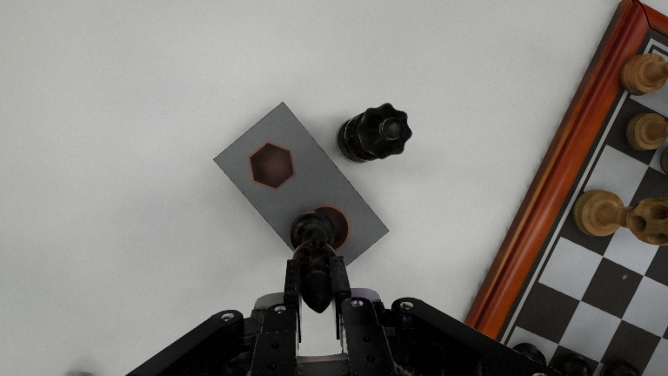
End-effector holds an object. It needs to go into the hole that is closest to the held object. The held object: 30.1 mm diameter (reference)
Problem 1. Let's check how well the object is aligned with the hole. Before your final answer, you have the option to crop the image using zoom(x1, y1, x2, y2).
zoom(220, 200, 380, 360)
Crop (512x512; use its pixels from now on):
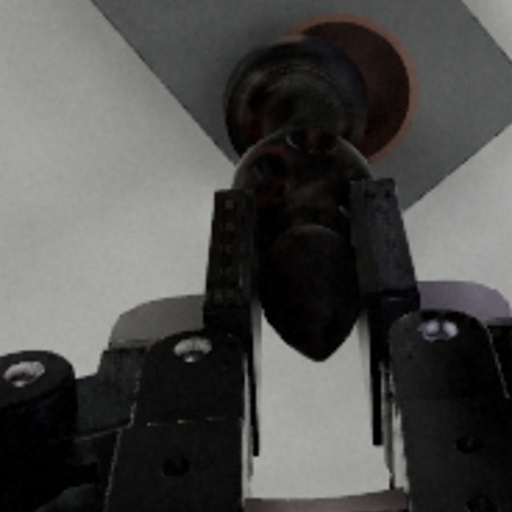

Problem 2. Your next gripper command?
Swing the object's back end 11° up in the image, pivoting on its leading end. Shift the object 0.0090 m right and 0.0006 m up in the image. Then push it straight in.
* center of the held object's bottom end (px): [295, 101]
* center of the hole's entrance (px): [337, 93]
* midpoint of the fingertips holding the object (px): [309, 250]
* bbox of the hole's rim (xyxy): [265, 21, 410, 164]
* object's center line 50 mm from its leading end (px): [300, 218]
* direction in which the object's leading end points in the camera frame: [-0.07, -0.27, 0.96]
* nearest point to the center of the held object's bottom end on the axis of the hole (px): [338, 97]
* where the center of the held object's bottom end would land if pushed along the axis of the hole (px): [295, 96]
